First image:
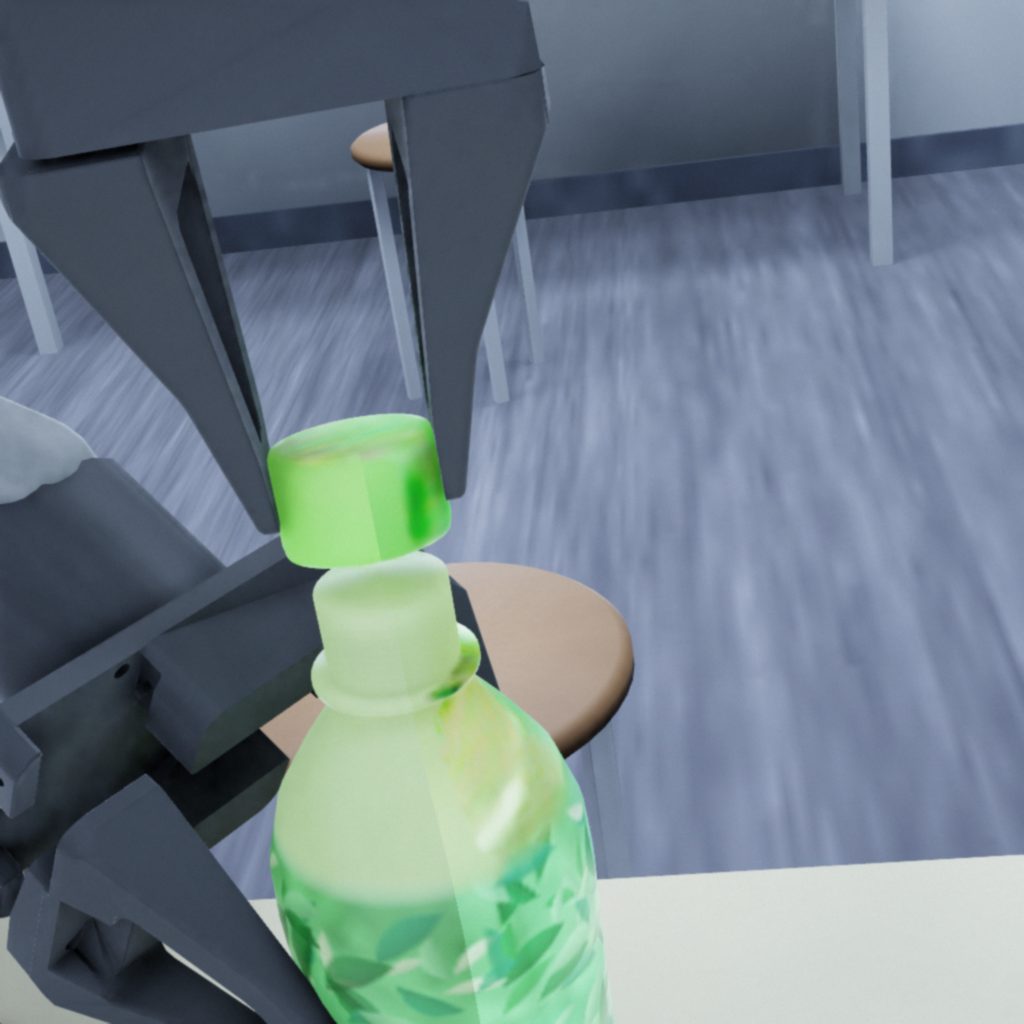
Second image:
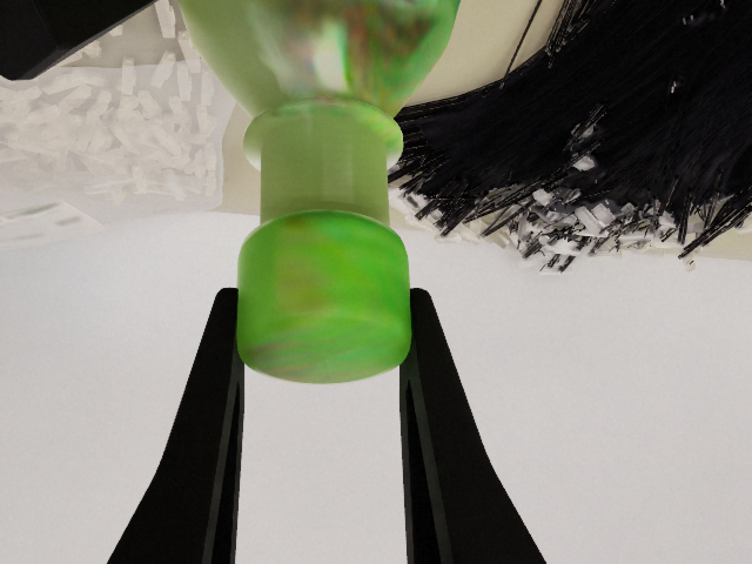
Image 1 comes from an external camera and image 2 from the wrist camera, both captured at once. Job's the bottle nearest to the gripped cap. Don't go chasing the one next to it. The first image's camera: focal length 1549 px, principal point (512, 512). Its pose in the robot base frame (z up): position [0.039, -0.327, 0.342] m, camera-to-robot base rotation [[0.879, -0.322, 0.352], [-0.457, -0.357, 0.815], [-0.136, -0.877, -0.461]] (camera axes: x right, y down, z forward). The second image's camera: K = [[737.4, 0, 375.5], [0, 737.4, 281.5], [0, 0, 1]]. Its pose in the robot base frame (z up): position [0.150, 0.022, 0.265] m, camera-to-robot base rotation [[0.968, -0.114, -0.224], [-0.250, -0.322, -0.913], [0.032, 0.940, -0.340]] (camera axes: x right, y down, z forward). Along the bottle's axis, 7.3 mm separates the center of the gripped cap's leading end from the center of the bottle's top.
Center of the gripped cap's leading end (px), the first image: (369, 537)
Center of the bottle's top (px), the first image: (380, 582)
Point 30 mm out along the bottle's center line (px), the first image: (348, 429)
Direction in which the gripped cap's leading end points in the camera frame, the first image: [0.16, 0.94, 0.30]
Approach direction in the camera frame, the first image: [0.14, 0.88, 0.46]
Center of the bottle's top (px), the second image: (325, 228)
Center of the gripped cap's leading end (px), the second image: (323, 257)
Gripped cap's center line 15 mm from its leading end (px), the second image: (324, 333)
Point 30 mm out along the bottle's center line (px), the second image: (326, 387)
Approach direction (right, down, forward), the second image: [-0.03, -0.94, 0.34]
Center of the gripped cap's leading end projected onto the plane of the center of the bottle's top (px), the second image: (323, 220)
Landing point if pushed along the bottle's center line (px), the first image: (376, 572)
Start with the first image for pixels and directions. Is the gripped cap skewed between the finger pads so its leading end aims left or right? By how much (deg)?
Left, 0.1 degrees
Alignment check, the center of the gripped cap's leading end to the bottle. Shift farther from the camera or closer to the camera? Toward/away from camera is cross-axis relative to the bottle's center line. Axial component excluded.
Closer
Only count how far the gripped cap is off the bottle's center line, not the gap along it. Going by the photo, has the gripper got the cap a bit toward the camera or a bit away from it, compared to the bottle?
A bit away from the camera, 3.7 mm.
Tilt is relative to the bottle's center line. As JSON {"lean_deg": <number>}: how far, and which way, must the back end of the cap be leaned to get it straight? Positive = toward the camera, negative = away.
{"lean_deg": 9.8}
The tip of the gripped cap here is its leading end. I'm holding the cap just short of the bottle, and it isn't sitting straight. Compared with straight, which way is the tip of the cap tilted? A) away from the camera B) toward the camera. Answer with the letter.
B
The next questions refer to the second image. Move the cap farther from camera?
Yes
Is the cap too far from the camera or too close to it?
Too close to the camera, by 3.7 mm.
